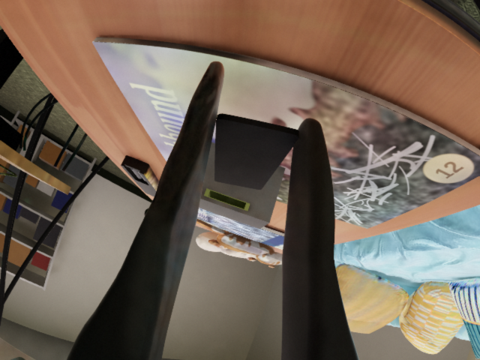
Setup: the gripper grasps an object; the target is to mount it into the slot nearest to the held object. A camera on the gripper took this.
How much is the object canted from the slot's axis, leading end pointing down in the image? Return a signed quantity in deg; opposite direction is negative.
-1

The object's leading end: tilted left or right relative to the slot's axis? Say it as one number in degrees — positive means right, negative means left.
+1

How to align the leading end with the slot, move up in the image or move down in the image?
up

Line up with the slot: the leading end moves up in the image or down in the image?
up

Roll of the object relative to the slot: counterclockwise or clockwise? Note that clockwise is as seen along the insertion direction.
counterclockwise

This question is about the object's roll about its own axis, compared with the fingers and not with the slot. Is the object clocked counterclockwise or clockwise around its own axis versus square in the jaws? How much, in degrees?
0 deg
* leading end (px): (238, 184)
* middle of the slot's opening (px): (227, 199)
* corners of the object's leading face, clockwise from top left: (215, 178), (261, 186), (260, 190), (214, 181)
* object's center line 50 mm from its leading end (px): (251, 146)
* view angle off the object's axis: 16 deg
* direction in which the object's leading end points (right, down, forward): [-0.10, 0.28, 0.95]
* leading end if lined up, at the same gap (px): (233, 177)
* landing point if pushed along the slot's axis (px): (230, 204)
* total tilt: 2 deg
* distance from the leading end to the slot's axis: 4.6 mm
